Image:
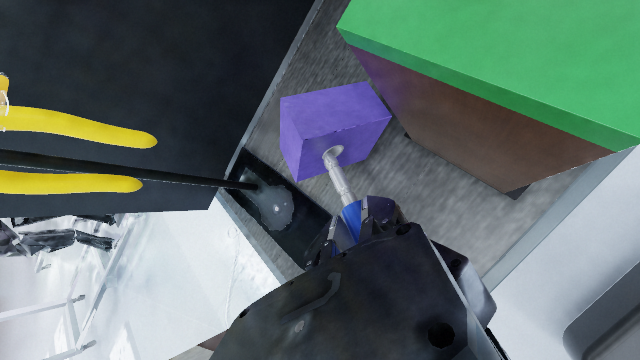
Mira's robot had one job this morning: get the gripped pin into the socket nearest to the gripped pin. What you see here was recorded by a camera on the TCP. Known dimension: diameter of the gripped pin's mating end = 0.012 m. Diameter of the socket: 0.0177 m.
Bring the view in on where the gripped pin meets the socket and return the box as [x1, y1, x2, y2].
[280, 120, 380, 220]
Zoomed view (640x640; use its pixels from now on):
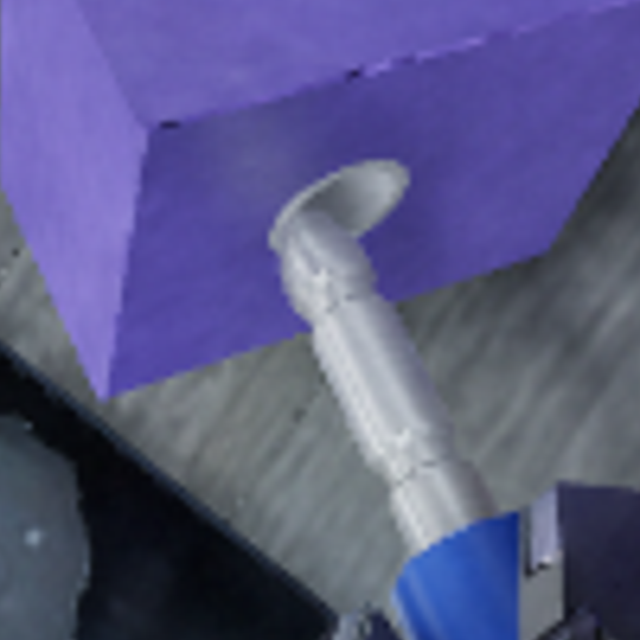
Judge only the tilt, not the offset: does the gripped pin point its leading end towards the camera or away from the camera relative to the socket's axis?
Away
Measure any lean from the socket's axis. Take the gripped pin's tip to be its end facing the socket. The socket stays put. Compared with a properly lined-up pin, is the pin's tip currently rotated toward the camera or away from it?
The tip is rotated 7° away from the camera.
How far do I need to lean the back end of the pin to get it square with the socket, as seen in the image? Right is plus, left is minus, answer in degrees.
2°
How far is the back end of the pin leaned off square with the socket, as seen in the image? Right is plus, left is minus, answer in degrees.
-2°
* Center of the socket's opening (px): x=339, y=210
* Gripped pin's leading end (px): x=301, y=225
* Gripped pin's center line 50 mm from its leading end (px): x=453, y=527
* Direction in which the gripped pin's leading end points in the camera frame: [-0.36, -0.80, 0.48]
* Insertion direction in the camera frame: [-0.42, -0.83, 0.36]
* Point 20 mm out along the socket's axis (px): x=403, y=325
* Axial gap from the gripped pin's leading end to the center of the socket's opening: 0.8 mm
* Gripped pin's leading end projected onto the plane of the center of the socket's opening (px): x=299, y=220
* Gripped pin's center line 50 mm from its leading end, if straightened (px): x=470, y=535
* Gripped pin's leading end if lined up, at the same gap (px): x=341, y=214
